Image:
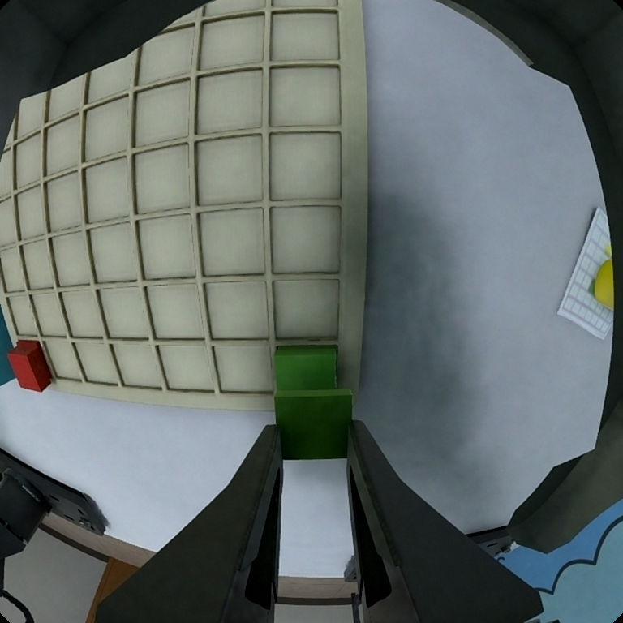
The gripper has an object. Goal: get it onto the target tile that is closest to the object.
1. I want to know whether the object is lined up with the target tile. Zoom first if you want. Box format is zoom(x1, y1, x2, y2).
zoom(230, 330, 380, 480)
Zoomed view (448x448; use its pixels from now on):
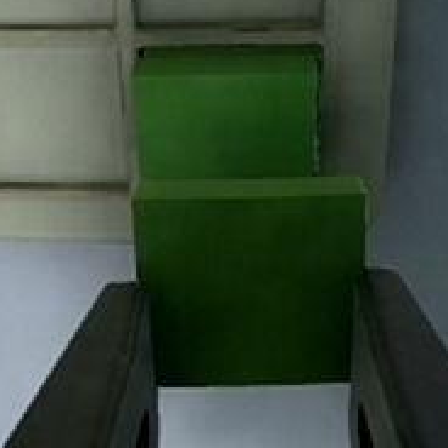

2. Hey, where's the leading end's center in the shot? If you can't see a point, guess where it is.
(250, 275)

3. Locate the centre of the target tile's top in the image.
(226, 152)

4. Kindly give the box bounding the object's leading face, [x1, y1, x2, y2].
[135, 174, 360, 363]

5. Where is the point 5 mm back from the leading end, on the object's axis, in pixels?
(251, 296)

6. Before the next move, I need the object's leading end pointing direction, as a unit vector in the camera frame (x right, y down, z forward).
[-0.01, -0.13, 0.99]

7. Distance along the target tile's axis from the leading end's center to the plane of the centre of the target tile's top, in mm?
25.8 mm

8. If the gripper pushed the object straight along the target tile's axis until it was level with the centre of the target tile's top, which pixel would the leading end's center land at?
(246, 151)

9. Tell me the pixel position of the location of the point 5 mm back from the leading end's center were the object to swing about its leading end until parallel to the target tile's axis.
(251, 305)

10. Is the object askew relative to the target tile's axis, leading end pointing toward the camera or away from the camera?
Away

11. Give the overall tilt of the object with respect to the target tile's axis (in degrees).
14
